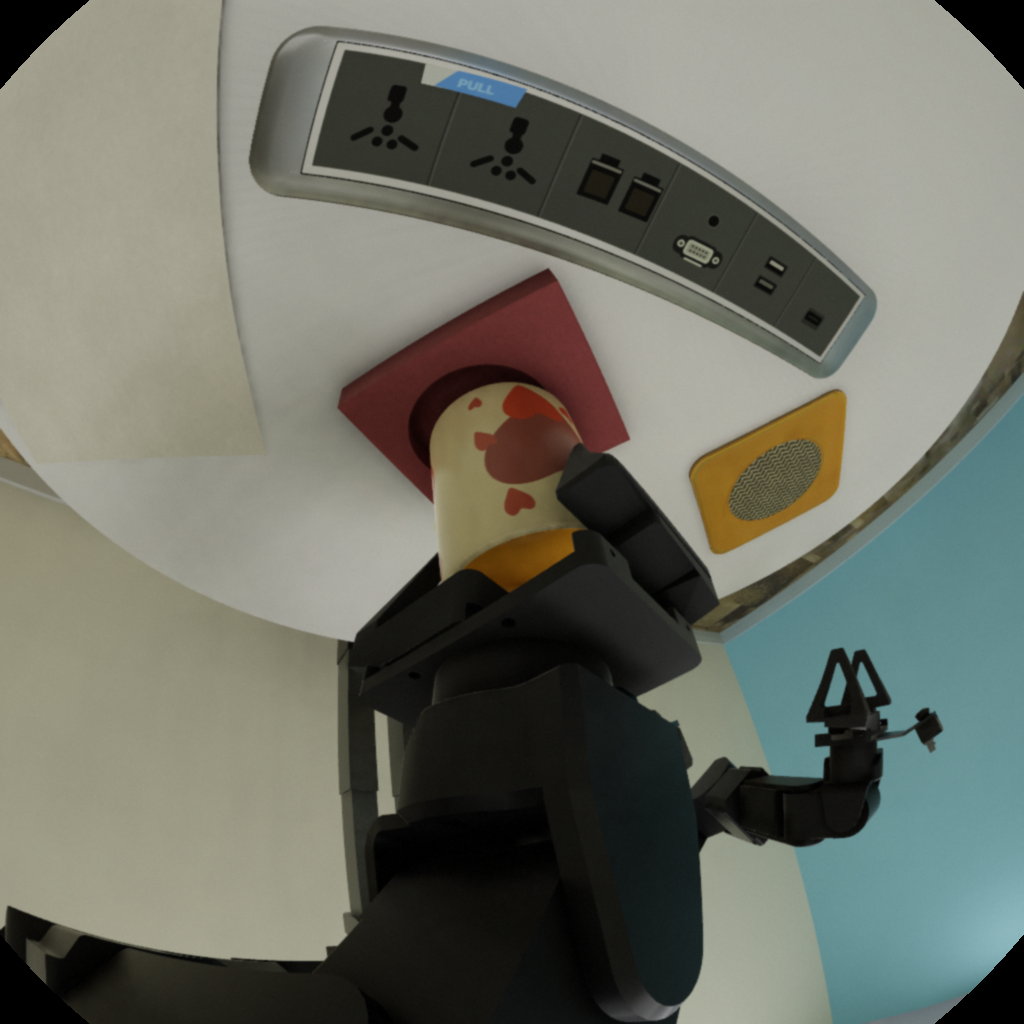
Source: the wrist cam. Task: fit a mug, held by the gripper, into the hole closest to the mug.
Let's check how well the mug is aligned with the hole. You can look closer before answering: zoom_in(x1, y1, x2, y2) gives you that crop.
zoom_in(320, 340, 630, 650)
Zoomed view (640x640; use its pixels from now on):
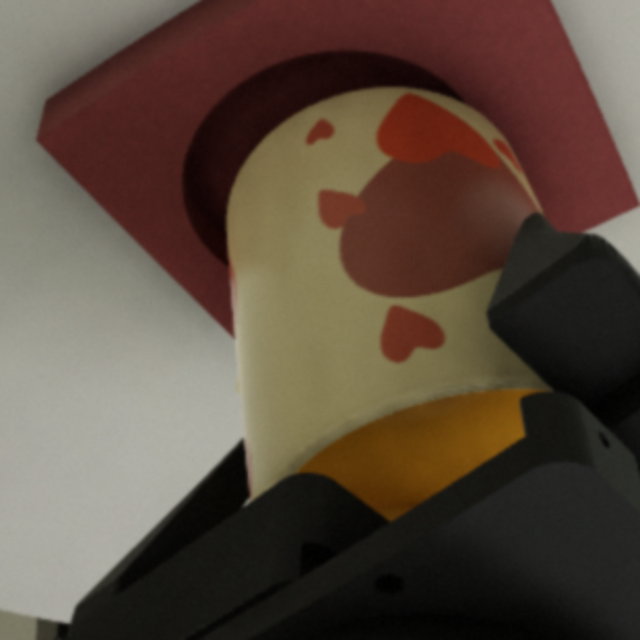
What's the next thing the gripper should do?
Shift the mug 9 mm left and 9 mm toward the camera. Then slide it straight in.
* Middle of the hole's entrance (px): x=335, y=183
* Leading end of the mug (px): x=374, y=207
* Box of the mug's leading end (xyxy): [229, 84, 514, 310]
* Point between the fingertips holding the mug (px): x=409, y=339
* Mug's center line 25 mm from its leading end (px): x=391, y=269
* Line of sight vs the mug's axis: 41°
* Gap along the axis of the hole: 2 mm
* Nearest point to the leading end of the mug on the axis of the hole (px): x=336, y=188
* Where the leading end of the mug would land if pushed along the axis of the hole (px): x=373, y=203
